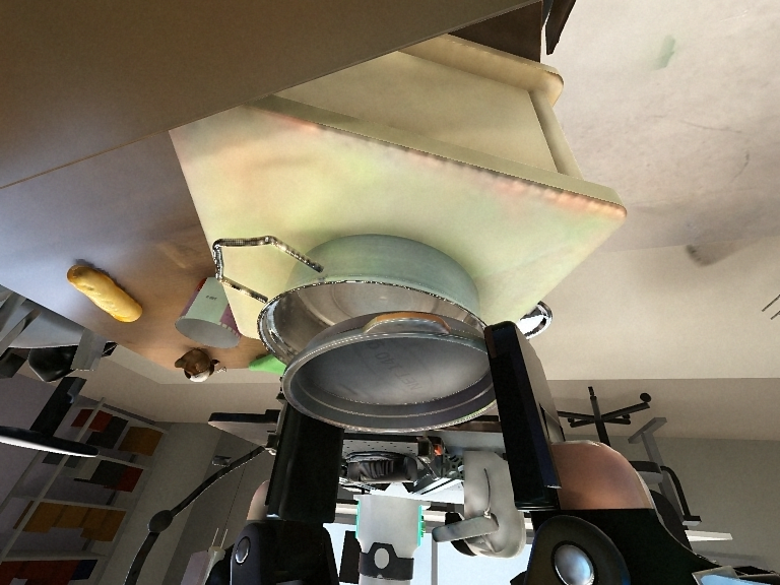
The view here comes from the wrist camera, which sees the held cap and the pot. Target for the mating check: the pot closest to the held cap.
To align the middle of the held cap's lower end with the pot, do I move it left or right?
Left
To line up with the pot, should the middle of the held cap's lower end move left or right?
Left
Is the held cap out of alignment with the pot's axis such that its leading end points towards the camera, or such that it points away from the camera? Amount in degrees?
Away, 5°
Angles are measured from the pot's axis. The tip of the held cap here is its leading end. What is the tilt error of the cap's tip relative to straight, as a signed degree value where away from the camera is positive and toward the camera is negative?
+5°
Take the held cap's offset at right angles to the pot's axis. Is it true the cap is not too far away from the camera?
Yes
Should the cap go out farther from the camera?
Yes
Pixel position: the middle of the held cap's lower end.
[397, 367]
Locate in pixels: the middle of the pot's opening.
[376, 354]
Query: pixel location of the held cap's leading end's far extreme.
[391, 404]
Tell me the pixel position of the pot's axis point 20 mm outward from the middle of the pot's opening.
[370, 400]
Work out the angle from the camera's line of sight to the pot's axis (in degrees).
65°
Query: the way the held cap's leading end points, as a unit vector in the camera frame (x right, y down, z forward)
[-0.02, -0.75, 0.66]
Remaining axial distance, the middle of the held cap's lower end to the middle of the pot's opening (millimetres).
19 mm
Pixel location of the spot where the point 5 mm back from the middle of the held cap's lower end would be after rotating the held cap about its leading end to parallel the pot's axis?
[396, 383]
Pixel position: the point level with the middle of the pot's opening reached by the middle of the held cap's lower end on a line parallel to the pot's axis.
[402, 316]
